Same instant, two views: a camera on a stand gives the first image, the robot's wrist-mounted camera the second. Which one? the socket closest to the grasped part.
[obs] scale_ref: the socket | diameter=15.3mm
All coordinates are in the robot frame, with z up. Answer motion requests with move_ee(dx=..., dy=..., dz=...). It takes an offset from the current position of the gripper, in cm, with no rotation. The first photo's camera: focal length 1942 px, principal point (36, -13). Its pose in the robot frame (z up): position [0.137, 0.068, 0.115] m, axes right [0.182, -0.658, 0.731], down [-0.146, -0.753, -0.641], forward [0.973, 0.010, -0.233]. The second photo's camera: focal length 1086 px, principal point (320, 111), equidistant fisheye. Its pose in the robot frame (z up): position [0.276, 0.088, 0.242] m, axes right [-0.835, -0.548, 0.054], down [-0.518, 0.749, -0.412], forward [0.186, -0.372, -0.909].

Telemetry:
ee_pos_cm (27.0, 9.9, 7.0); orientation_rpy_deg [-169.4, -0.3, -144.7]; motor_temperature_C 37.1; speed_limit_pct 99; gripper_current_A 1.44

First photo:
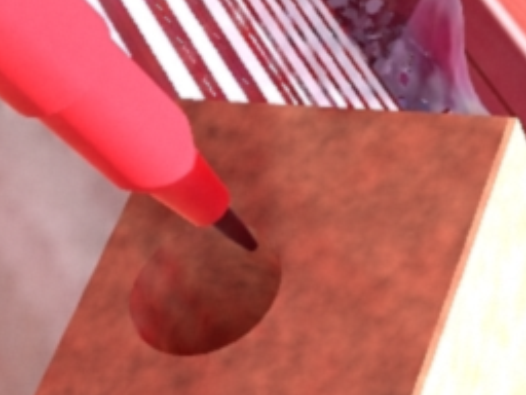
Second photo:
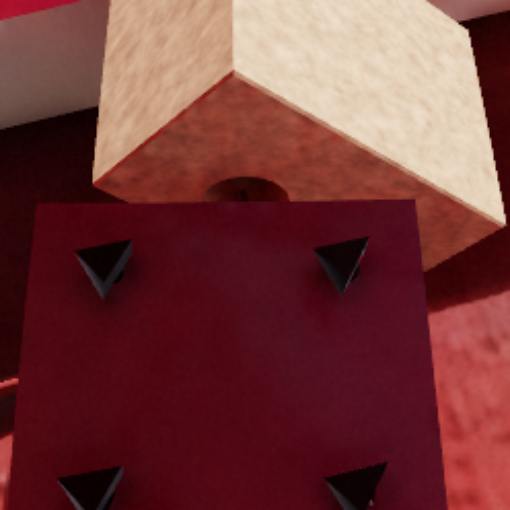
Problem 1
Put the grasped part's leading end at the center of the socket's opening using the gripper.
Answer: move_ee(dx=0.0, dy=0.0, dz=-0.6)
